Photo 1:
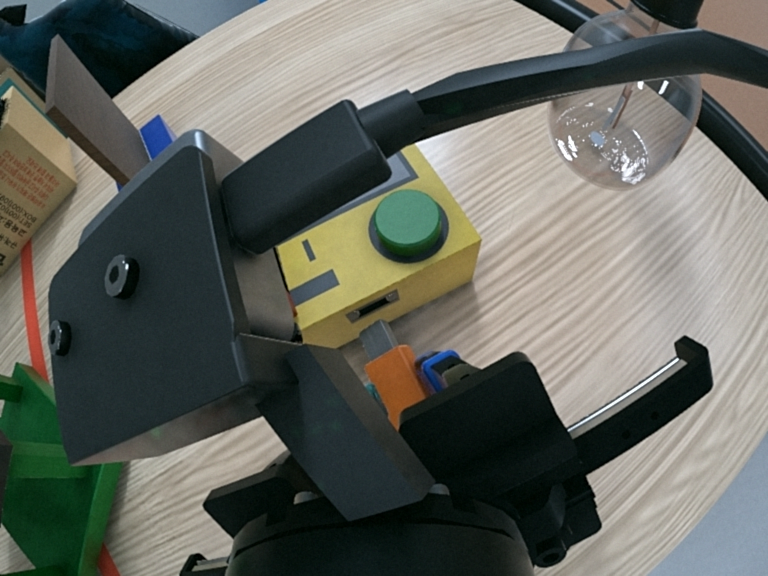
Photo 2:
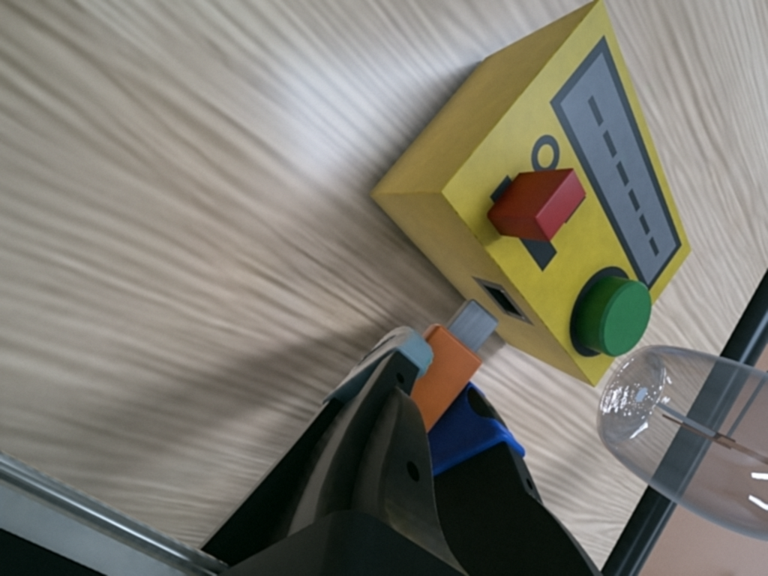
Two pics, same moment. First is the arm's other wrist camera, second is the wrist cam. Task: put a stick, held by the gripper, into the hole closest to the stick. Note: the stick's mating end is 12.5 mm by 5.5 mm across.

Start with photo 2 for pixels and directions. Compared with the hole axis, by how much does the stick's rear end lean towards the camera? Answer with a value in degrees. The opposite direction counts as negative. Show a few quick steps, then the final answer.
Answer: If it were straight, the stick would be seen about 77° from end-on
It's seen about 77° from end-on
Its rear end leans 77 - 77 = 0°
Answer: 0

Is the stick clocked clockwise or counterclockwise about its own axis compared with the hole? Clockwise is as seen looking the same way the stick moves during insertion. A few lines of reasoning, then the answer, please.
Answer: Across its leading end, its midline runs from [470, 297] to [497, 321]
Matched to the hole, that would run from [474, 298] to [493, 319]
So it's rolled about 27° counterclockwise
Answer: Counterclockwise

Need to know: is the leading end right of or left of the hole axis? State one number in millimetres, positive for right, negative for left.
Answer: -3.1

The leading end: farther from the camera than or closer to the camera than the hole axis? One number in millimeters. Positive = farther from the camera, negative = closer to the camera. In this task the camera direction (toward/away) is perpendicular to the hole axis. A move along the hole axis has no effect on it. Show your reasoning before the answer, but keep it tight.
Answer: Photo 2: leading end at [484, 309], hole at [502, 300]
Photo 1: leading end at [371, 325], hole at [373, 307]
Let g be the gap along the axis, d the offset away from photo 2's camera, and s the offset to the right in photo 2
s ≈ -3.1 mm
In photo 2 it looks 5.9 mm out along the axis: 0.96 g + 0.28 d = 5.9
In photo 1 it looks -4.2 mm across the axis (right is positive): 0.7 d + 0.72 s = -4.2
Solving: g = 7.0 mm, d = -2.8 mm
Answer: -2.8

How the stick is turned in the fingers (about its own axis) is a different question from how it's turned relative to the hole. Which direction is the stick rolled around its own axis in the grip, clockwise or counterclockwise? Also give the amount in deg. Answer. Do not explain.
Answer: 14° counterclockwise
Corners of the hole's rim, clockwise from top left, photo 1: [356, 312], [387, 296], [389, 302], [359, 317]
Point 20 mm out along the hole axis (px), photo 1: [394, 348]
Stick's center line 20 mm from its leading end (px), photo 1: [391, 368]
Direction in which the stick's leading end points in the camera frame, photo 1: [-0.42, -0.84, 0.33]
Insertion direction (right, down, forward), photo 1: [-0.43, -0.83, 0.36]
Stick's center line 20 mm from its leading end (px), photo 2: [447, 354]
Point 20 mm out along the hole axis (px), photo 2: [468, 345]
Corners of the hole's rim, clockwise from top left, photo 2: [484, 285], [500, 290], [520, 315], [504, 309]
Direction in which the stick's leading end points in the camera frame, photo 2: [0.65, -0.76, 0.09]
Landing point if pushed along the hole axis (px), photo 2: [496, 293]
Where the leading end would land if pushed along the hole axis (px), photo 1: [364, 311]

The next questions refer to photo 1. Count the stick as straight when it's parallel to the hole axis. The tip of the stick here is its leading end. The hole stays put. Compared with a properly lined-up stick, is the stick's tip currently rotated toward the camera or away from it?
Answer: The tip is rotated 2° toward the camera.

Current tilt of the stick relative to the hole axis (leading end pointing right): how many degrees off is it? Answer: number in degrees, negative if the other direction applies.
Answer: 1

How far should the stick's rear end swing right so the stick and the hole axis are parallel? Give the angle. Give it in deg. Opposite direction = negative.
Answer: 1
